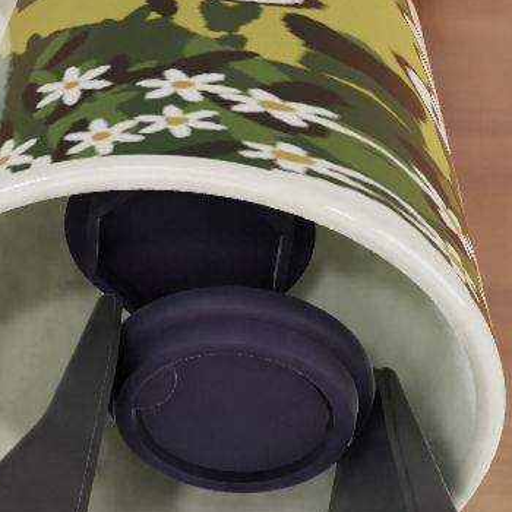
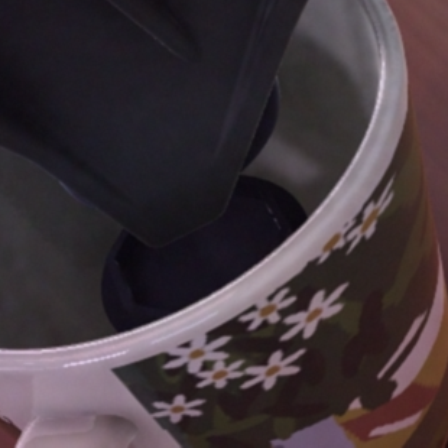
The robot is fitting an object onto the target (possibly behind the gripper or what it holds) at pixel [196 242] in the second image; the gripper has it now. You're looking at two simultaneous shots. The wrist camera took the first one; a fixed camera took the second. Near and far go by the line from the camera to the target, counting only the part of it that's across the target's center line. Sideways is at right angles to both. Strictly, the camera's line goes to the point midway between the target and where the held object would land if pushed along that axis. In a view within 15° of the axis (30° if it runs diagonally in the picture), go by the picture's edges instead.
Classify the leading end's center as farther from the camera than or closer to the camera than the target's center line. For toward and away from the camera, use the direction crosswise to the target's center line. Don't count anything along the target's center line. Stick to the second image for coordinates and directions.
Farther

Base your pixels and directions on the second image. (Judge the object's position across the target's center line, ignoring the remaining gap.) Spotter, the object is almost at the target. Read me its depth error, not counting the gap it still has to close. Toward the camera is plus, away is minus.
-7.8 mm

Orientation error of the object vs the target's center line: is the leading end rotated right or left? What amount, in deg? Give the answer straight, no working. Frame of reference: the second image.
1 degree left

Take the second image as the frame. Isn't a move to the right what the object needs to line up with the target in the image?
No

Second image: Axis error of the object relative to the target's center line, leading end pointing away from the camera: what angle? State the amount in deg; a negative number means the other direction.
1

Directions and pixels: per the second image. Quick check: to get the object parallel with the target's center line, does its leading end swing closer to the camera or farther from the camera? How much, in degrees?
1 degree closer
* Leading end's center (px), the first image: [235, 381]
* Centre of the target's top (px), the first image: [187, 257]
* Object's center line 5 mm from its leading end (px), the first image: [233, 410]
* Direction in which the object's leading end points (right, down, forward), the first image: [0.13, -0.73, 0.67]
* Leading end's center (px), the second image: [165, 121]
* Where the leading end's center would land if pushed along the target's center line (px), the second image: [205, 197]
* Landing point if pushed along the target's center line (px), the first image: [240, 285]

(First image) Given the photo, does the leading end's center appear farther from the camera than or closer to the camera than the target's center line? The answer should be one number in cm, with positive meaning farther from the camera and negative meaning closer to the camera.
0.48
